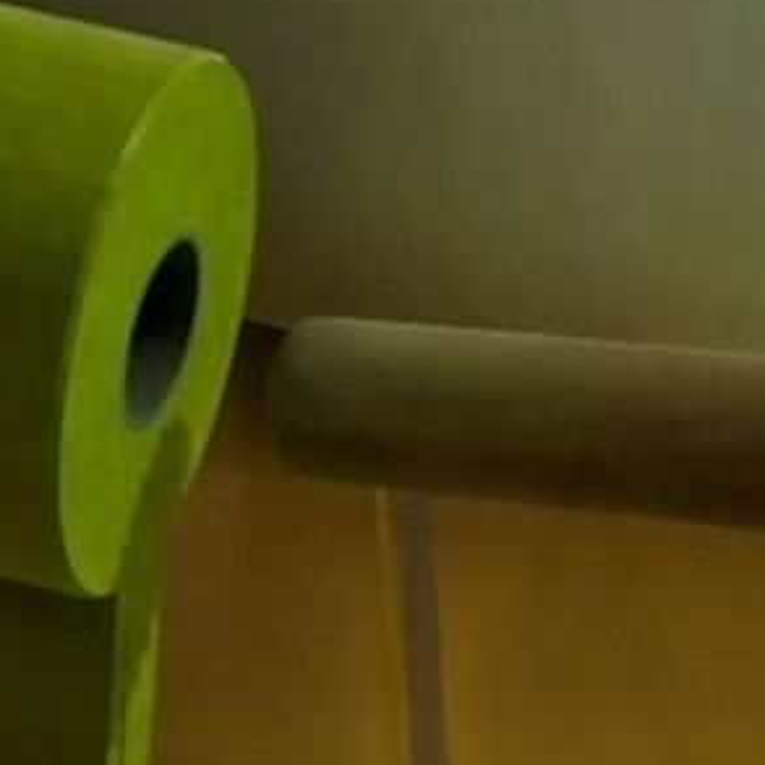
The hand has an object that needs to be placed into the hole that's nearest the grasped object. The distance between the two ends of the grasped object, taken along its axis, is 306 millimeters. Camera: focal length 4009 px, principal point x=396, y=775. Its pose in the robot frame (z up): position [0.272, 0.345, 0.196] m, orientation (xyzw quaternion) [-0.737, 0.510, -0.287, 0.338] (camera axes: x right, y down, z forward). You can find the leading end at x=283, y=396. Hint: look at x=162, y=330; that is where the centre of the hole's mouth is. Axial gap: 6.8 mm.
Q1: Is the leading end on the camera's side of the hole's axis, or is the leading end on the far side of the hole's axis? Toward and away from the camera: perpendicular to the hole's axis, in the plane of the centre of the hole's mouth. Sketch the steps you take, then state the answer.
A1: Leading end at x=283, y=396, hole at x=162, y=330
Gap along the axis ≈ 6.8 mm
Pushed straight in, it lands at x=191, y=373
Its miss has a component of 37.7 px away from the camera
Scale that way ≈ 4.13 px/mm
Offset = 37.7 / 4.13 = 9.1 mm
Final answer: Far side

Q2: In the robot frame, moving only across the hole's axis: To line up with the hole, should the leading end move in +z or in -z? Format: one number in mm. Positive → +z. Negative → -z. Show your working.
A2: Move down in the image ≈ -2.4 mm, along [-0.55, 0.00, -0.84]
Move away from the camera ≈ -9.1 mm, along [0.84, 0.00, -0.55]
z: -2.4 × -0.84 + -9.1 × -0.55 = 7.0 mm
Final answer: +7.0

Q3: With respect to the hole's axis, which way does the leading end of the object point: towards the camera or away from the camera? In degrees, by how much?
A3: 9 degrees away

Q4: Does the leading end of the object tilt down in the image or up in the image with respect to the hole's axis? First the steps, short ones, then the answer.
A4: Leading end at x=283, y=396
20 mm back along its center line: x=555, y=422
If it were straight, that would be at x=560, y=463
The difference has a component of 39.5 px up in the image
At about 14.84 px/mm, that's 39.5 / 14.84 = 2.7 mm
Its tail end leans asin(2.7 / 20) = 8° that way, so its leading end points down in the image
Final answer: Down

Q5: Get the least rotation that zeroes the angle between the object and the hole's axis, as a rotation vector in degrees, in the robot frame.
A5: [11, 0, 3]

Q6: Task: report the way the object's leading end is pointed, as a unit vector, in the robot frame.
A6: [0.06, 0.98, -0.20]

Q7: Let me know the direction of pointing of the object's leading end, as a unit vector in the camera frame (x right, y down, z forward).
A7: [-0.92, -0.12, 0.36]

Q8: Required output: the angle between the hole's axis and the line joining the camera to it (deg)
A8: 73

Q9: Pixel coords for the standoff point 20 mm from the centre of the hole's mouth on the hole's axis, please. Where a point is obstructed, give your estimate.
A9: x=445, y=399

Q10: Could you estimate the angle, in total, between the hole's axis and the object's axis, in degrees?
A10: 12
